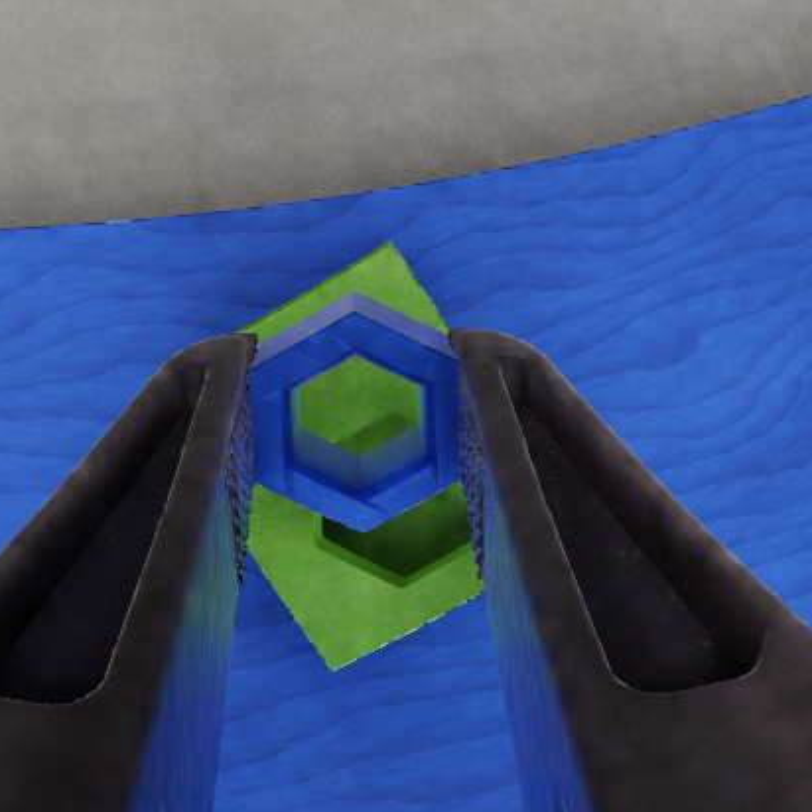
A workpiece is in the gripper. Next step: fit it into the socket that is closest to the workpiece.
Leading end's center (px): (358, 393)
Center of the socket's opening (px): (397, 501)
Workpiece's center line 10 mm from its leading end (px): (358, 420)

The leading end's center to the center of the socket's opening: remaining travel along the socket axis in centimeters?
Can't tell exactly from nearly end-on: roughly 2.10 to 3.50 cm. A look from the side would settle it.
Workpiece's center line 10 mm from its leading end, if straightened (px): (346, 396)
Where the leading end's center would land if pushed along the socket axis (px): (382, 386)

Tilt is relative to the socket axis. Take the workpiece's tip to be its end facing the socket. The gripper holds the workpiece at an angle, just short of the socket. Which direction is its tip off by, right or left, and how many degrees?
Left, 6 degrees

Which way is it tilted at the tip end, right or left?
left

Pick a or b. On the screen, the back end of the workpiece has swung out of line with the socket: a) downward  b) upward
a

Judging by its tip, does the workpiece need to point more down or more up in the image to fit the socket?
down

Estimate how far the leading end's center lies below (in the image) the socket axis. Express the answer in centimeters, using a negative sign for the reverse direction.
-1.61

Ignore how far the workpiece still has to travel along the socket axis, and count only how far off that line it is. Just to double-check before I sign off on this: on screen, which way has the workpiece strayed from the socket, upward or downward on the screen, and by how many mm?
Upward, 16.1 mm
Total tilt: 15°
